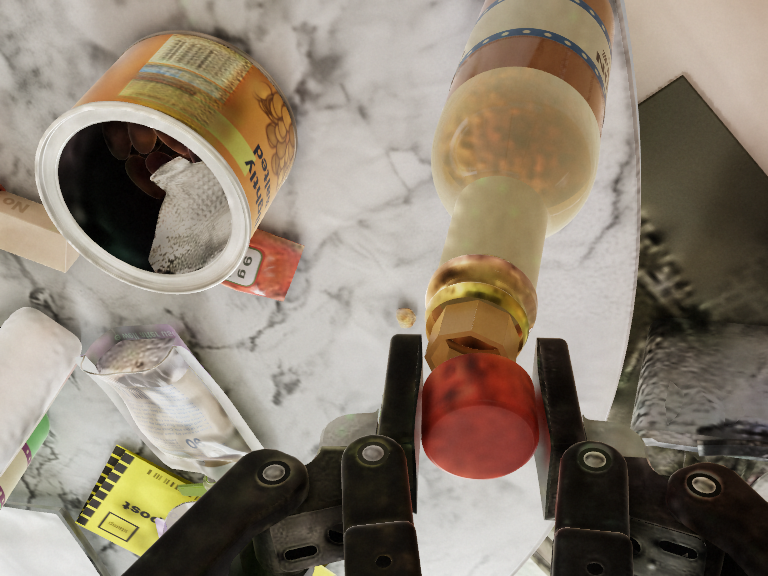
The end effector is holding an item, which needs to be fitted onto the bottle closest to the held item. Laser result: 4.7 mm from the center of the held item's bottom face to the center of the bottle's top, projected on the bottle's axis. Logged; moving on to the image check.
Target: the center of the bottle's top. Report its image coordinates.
[468, 363]
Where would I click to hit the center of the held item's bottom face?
[478, 394]
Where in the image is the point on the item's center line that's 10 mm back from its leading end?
[480, 428]
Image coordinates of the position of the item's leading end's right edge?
[534, 400]
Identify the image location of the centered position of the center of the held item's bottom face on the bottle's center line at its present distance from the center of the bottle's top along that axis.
[465, 379]
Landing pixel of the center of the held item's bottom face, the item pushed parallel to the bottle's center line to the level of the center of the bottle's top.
[481, 379]
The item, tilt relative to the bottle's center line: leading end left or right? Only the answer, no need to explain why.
left
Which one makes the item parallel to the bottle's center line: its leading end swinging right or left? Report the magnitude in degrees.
right, 11°
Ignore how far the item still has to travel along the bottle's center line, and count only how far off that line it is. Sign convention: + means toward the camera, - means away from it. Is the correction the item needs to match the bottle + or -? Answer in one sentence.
The correction is +.
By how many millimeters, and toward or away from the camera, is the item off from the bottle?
4 mm away from the camera.
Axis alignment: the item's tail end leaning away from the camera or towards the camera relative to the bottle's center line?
towards
